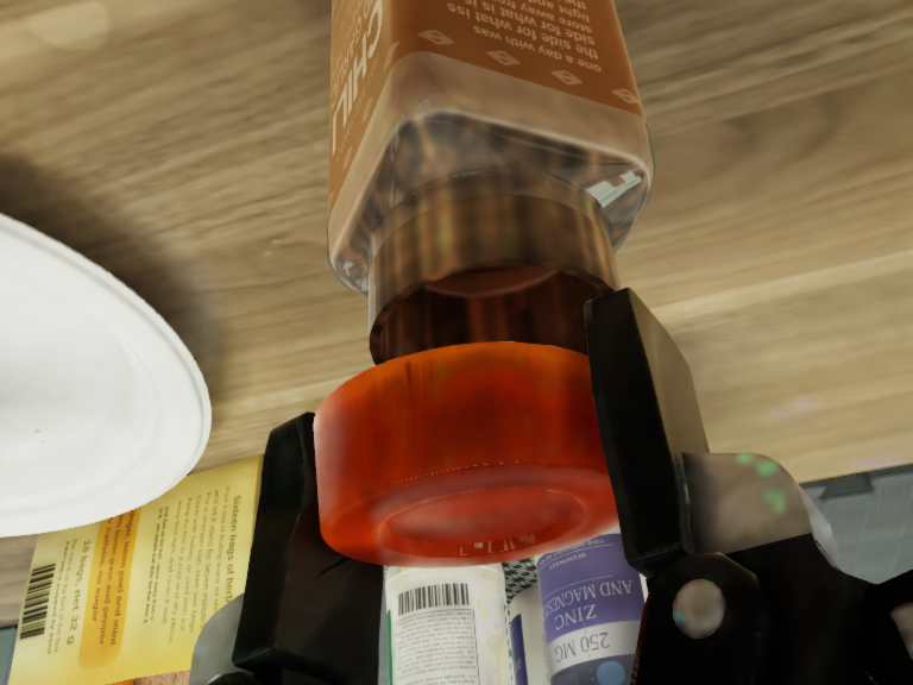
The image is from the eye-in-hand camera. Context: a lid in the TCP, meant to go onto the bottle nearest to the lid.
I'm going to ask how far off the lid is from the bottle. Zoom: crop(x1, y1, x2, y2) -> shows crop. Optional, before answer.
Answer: crop(110, 125, 670, 685)
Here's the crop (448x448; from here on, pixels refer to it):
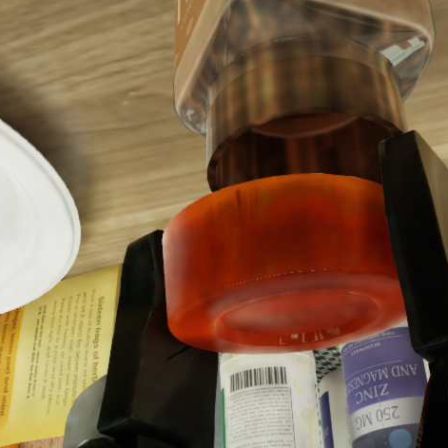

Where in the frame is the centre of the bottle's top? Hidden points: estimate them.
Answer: (310, 173)

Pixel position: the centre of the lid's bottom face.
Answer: (286, 233)

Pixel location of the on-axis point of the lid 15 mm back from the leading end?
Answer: (296, 313)

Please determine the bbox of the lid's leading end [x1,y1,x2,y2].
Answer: [162, 172, 409, 278]

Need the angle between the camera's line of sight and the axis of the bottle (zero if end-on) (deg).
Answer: 56 degrees

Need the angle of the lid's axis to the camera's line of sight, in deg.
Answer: 66 degrees

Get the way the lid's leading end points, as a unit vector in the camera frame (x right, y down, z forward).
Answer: [-0.10, -0.87, 0.48]

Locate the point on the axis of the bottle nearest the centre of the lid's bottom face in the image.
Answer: (315, 212)

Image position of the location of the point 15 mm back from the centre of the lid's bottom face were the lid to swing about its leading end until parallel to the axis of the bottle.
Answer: (293, 310)

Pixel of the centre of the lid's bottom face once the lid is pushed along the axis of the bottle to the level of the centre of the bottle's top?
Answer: (283, 195)

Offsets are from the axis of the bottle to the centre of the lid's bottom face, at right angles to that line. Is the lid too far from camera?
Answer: Yes

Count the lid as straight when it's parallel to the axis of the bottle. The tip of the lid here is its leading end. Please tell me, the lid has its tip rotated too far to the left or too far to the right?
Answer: Too far to the left.

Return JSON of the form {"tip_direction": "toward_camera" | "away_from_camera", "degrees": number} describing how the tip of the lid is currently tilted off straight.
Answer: {"tip_direction": "toward_camera", "degrees": 6}

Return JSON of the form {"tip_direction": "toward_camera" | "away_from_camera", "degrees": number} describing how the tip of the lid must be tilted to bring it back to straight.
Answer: {"tip_direction": "away_from_camera", "degrees": 6}
